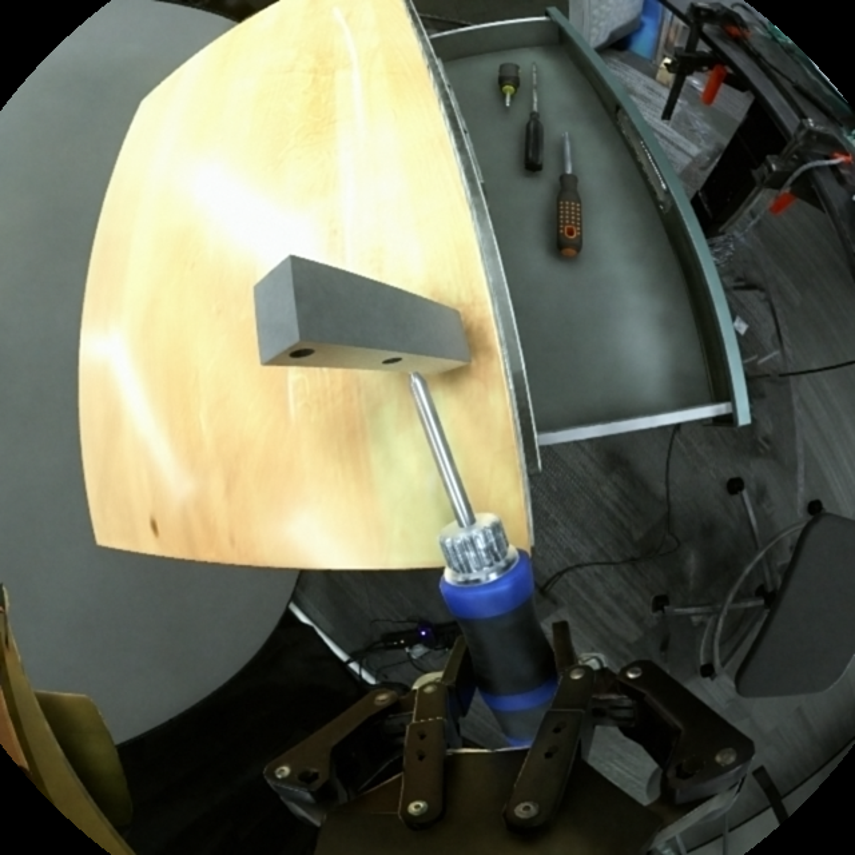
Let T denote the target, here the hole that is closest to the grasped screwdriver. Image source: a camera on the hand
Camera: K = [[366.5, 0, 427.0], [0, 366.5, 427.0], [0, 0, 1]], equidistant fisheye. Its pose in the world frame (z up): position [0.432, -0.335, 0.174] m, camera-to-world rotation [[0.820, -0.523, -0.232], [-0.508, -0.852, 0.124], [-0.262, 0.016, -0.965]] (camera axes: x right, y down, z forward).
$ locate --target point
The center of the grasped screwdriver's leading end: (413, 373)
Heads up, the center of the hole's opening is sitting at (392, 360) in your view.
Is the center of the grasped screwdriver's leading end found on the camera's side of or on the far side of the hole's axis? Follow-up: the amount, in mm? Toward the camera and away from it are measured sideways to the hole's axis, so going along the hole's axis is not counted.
camera's side, 4.8 mm
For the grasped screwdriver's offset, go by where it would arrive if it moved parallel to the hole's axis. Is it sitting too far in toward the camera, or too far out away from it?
Too far in toward the camera
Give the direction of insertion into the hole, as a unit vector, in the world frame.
[0.33, 0.94, 0.00]
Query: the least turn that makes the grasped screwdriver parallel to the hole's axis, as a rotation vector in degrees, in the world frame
[-6, 2, -6]
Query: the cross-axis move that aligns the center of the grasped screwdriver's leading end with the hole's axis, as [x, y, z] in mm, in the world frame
[-7.2, 2.5, -2.7]
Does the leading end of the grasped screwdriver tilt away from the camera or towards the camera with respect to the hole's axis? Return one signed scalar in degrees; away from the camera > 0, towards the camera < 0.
-5
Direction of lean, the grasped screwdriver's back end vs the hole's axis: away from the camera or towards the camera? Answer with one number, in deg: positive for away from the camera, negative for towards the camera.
5
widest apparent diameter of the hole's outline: 21 px
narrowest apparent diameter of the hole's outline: 5 px
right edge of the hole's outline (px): (402, 358)
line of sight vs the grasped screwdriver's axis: 84°
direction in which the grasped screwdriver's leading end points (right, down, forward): [-0.33, -0.94, -0.04]
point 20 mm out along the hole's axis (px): (403, 414)
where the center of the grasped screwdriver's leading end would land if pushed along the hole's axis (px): (409, 354)
